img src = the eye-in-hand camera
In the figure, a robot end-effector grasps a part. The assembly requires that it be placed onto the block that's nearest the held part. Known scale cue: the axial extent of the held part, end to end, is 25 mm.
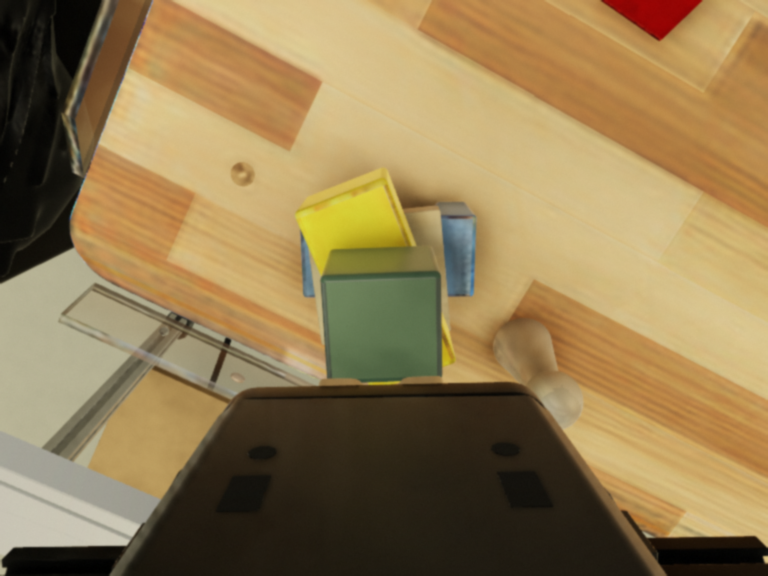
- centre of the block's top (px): (382, 330)
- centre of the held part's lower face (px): (382, 429)
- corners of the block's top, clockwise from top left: (319, 276), (441, 272), (443, 381), (326, 386)
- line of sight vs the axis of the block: 21°
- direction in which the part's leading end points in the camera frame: [-0.01, -0.36, 0.93]
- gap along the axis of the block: 31.8 mm
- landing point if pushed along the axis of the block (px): (382, 366)

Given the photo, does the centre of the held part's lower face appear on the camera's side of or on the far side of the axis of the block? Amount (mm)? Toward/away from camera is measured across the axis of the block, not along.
9.7 mm to the far side

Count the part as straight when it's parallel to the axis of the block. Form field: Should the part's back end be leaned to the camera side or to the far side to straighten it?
The back end should be leaned 4° to the camera side.

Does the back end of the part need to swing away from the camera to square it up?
No
